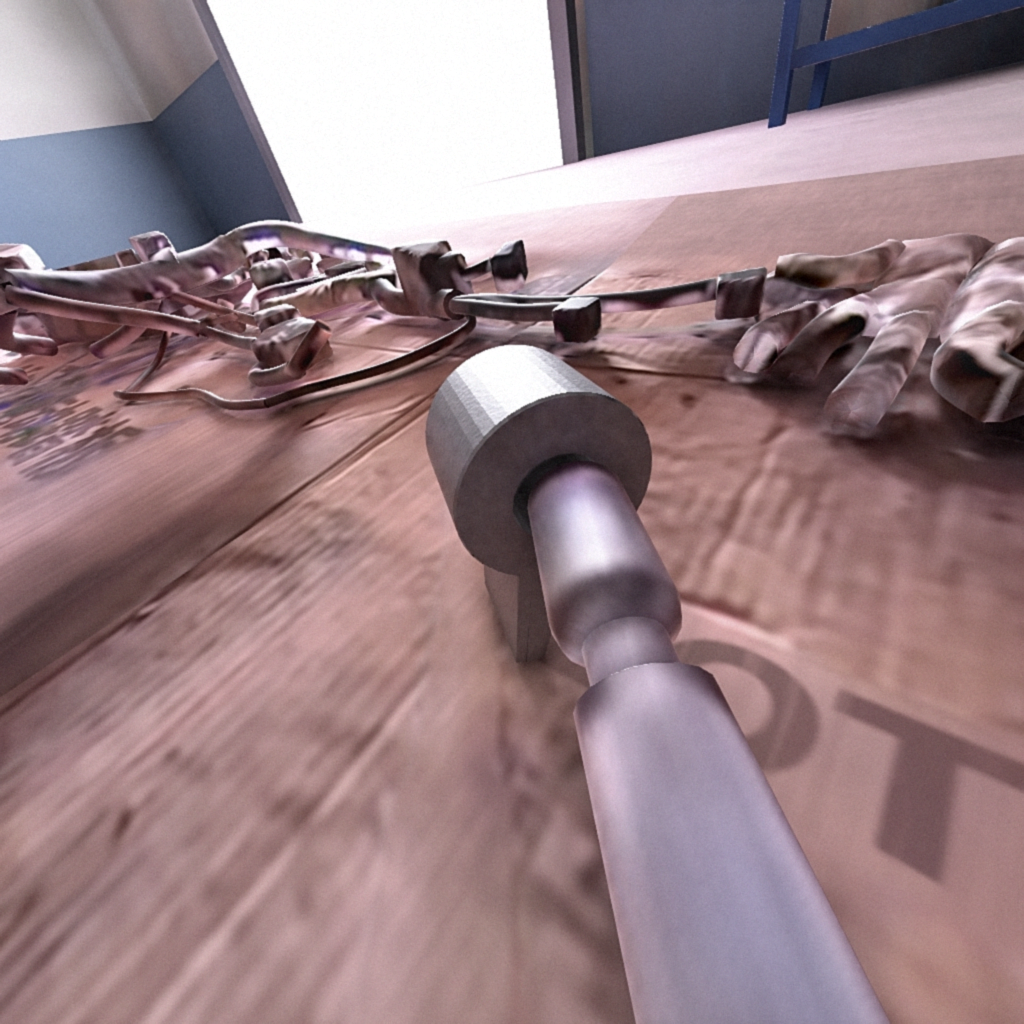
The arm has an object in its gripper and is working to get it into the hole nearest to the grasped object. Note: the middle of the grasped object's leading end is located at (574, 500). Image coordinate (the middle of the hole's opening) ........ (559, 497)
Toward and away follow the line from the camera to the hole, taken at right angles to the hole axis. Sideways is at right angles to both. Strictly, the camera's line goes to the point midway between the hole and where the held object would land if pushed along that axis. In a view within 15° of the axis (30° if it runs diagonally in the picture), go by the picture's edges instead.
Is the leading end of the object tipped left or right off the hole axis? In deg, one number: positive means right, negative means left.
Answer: 12

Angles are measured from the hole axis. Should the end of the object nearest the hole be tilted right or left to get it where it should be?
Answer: left

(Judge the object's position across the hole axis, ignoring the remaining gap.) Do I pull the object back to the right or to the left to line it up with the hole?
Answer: left

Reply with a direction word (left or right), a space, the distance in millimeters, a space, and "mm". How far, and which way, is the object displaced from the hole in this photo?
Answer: right 2 mm
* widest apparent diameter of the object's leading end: 97 px
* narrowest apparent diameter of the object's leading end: 76 px
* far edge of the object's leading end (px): (596, 529)
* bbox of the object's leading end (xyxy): [526, 458, 622, 536]
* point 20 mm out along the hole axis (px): (611, 565)
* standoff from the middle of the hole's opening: 3 mm
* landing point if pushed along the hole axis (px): (567, 490)
